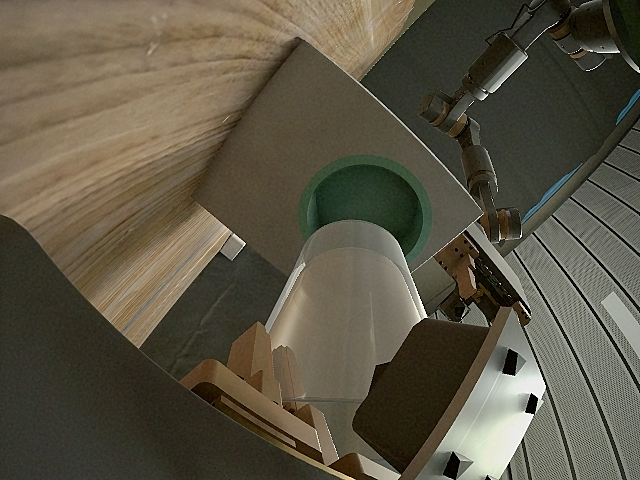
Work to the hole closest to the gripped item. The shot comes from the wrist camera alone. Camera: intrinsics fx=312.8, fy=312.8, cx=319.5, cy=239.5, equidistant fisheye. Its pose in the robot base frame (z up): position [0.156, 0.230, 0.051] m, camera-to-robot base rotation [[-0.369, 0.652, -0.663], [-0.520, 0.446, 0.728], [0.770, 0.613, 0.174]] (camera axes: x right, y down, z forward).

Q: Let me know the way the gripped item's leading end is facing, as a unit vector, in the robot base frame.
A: [-0.96, 0.22, -0.18]

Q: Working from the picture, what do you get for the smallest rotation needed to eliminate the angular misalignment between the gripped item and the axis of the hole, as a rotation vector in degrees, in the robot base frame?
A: [3, 10, -7]
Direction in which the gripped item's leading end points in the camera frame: [0.10, -0.63, 0.77]
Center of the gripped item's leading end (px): (352, 258)

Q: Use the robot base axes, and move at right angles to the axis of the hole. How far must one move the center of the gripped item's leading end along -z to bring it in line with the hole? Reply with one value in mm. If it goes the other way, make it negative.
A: 8

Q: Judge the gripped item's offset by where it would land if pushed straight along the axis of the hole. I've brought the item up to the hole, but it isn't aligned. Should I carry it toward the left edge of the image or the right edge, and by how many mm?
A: The right edge, 4 mm

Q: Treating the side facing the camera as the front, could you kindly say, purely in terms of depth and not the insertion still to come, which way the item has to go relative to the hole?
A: Toward the front

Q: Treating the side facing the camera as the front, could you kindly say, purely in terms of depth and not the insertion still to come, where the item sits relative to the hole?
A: Behind it
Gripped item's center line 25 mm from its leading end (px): (351, 290)
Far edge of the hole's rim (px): (357, 270)
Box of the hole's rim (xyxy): [307, 164, 422, 270]

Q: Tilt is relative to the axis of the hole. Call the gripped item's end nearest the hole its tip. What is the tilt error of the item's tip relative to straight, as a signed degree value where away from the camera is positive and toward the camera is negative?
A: -11°

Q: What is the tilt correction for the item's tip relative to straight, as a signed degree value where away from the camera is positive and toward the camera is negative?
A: +11°
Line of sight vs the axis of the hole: 24°
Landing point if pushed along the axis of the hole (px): (353, 250)
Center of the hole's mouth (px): (364, 221)
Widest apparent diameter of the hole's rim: 116 px
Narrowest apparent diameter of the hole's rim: 106 px
